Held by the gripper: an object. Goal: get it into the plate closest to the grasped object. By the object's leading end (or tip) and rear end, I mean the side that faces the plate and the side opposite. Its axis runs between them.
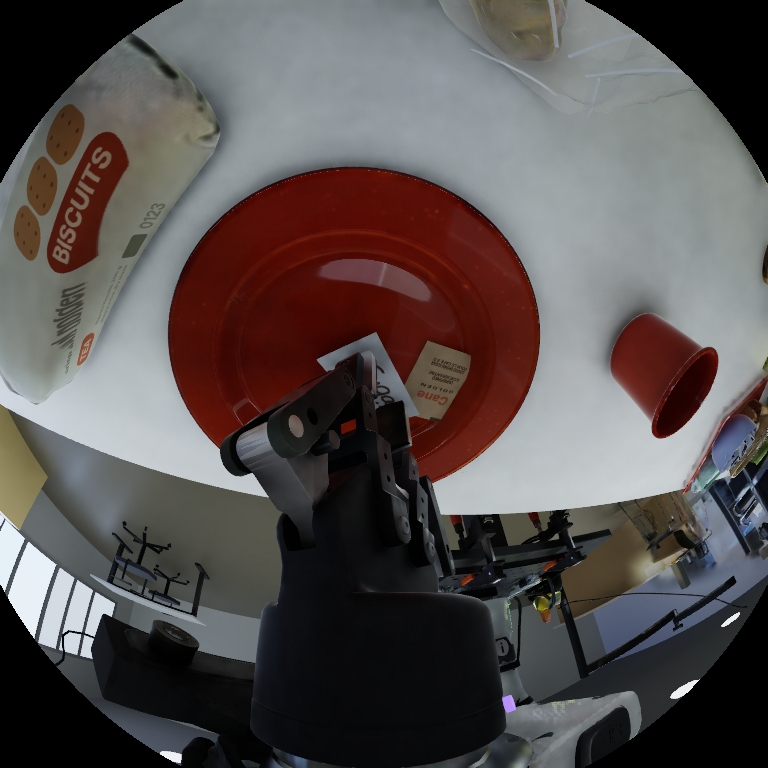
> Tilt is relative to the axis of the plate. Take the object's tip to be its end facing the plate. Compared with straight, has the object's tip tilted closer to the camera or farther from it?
Closer to the camera.
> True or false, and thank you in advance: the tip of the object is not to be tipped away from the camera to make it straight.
False
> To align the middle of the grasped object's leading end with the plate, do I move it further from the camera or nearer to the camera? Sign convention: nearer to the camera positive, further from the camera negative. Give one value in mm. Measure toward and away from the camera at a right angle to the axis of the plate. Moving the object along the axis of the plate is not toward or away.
0
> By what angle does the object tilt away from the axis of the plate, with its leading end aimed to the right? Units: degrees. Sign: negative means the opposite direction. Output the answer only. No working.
13
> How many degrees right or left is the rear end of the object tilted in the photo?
13° left.
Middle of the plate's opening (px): (352, 379)
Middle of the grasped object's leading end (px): (372, 384)
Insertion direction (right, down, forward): [-0.07, -0.58, 0.81]
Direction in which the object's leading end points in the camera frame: [0.16, -0.64, 0.75]
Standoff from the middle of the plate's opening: 7 mm
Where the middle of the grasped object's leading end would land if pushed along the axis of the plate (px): (371, 378)
